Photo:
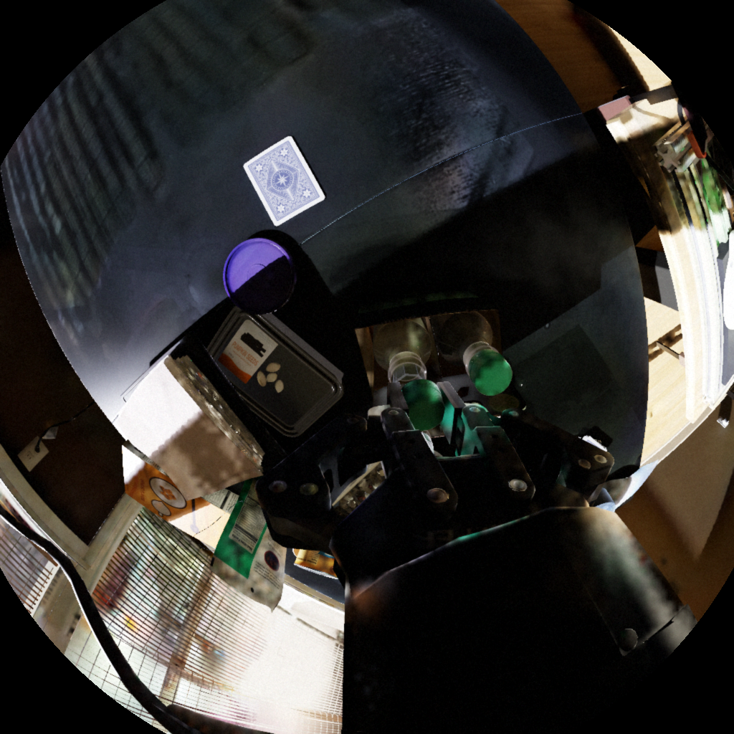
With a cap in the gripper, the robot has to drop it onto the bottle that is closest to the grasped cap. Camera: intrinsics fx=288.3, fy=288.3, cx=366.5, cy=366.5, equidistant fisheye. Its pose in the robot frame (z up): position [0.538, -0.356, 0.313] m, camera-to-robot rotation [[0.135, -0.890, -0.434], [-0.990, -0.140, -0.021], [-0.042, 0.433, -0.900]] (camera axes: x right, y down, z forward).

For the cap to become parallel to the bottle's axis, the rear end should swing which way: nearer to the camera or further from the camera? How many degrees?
9 deg nearer
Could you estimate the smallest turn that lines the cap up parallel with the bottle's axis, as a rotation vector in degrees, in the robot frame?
[-4, 8, 0]
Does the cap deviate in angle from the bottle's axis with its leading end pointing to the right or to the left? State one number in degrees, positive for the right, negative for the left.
-1
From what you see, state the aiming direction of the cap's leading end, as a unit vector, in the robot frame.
[0.14, 0.07, -0.99]
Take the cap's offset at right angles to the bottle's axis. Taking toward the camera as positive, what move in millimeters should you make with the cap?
3 mm
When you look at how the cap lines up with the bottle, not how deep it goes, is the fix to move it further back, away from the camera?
No
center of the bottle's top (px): x=409, y=388
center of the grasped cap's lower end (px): x=418, y=395
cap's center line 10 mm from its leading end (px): x=421, y=407
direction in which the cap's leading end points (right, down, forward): [-0.01, -0.56, 0.83]
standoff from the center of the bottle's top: 5 mm
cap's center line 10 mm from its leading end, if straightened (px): x=420, y=405
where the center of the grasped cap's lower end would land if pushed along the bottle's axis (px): x=417, y=391
